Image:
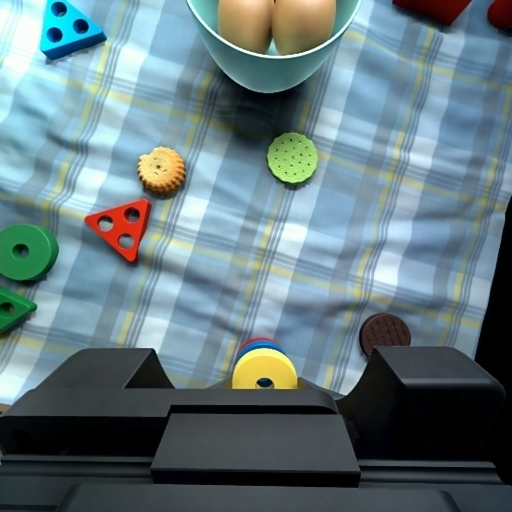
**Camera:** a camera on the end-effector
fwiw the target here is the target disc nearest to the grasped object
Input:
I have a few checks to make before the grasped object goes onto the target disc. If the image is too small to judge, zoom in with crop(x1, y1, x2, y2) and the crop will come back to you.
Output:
crop(180, 290, 300, 410)
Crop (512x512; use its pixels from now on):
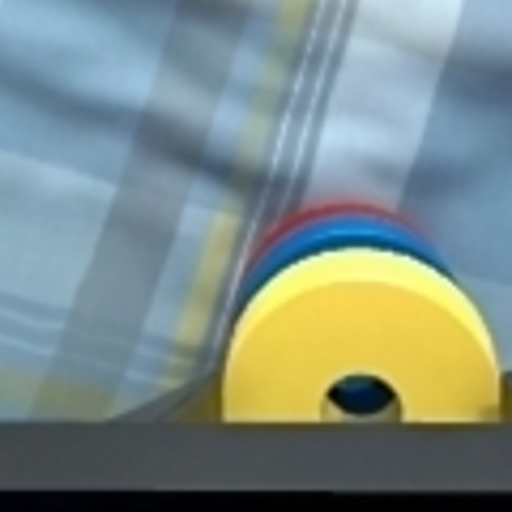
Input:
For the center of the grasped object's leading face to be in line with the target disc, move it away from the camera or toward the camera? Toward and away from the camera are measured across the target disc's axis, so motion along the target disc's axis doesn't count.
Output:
Away
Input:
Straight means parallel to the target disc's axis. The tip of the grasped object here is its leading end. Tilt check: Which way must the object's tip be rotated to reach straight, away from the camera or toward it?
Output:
The tip must be rotated 5° away from the camera.
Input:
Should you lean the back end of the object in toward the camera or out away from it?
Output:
toward
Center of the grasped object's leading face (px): [361, 378]
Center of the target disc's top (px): [353, 354]
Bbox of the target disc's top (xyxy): [230, 230, 475, 479]
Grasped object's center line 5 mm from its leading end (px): [361, 399]
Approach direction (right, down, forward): [-0.05, 0.02, 1.00]
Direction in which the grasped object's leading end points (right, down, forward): [0.03, -0.08, 1.00]
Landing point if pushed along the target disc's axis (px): [353, 329]
